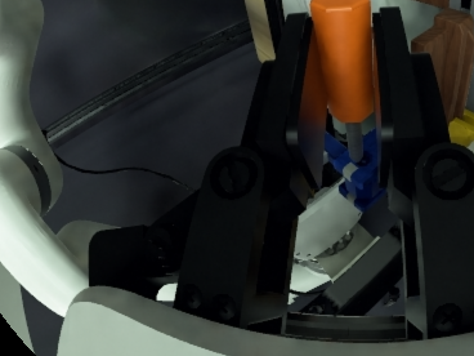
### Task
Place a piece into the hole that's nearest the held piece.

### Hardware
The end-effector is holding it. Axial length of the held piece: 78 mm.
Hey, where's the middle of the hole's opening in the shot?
[362, 158]
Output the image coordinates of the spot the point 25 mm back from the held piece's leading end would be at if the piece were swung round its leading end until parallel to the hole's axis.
[353, 119]
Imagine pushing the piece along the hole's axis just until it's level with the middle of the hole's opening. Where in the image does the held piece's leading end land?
[356, 162]
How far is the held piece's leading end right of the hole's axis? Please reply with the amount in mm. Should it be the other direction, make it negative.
-2.6
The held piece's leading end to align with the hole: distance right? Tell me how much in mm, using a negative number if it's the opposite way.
2.6
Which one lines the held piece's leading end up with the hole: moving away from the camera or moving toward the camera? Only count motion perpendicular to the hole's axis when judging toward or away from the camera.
away
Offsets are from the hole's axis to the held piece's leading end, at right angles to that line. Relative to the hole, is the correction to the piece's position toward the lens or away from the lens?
Away from the lens
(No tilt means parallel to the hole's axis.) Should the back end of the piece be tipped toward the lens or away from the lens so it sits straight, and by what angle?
Away from the lens, 6°
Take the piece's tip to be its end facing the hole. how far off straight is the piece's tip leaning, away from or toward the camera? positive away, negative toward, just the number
+6°
